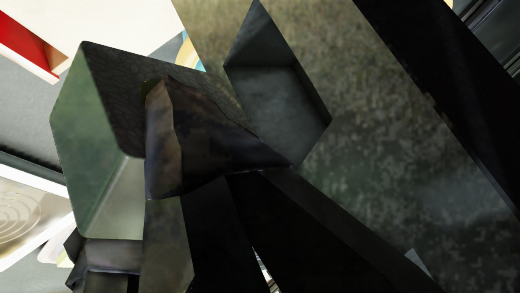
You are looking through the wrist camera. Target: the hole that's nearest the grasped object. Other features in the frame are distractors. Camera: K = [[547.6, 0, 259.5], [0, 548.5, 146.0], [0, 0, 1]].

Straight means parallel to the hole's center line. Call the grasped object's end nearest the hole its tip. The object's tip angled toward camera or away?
away

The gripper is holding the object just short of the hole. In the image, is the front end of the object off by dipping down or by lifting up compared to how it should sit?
down

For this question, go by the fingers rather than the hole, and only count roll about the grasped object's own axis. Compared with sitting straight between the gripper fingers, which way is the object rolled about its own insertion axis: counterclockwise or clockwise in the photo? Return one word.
counterclockwise

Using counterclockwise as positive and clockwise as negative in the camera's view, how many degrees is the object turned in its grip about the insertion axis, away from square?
+10°

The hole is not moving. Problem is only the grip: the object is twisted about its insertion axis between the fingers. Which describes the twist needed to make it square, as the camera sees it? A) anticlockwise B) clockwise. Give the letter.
B

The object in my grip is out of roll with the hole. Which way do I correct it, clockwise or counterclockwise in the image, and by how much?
Clockwise, by 9°.

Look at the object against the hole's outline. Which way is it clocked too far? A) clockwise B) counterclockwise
B

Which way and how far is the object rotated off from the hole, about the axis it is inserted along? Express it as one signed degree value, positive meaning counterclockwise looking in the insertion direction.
+9°

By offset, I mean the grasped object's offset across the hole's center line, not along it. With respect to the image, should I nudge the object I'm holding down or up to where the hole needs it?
up

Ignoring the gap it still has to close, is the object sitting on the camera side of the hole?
No
